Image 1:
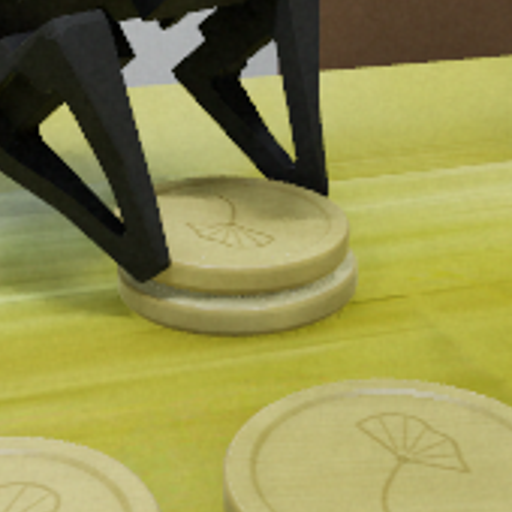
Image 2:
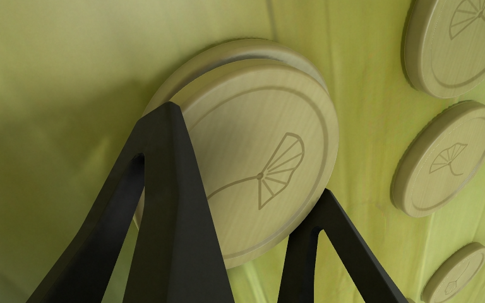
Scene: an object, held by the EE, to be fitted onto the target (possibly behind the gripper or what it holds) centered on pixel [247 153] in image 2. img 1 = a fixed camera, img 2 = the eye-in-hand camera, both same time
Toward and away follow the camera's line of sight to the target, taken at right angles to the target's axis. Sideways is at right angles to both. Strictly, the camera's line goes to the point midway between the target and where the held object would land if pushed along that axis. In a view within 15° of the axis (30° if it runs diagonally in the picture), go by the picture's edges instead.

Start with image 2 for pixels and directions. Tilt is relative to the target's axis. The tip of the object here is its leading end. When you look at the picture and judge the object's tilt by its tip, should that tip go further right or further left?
The tip should go further right.
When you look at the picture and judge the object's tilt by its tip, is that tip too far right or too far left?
The tip is too far left.
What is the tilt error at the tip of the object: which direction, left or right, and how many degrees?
Left, 4°
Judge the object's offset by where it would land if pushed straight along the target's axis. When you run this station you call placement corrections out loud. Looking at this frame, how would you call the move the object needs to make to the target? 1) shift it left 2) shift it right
2
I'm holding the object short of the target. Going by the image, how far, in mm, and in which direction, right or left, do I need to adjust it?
6 mm, right
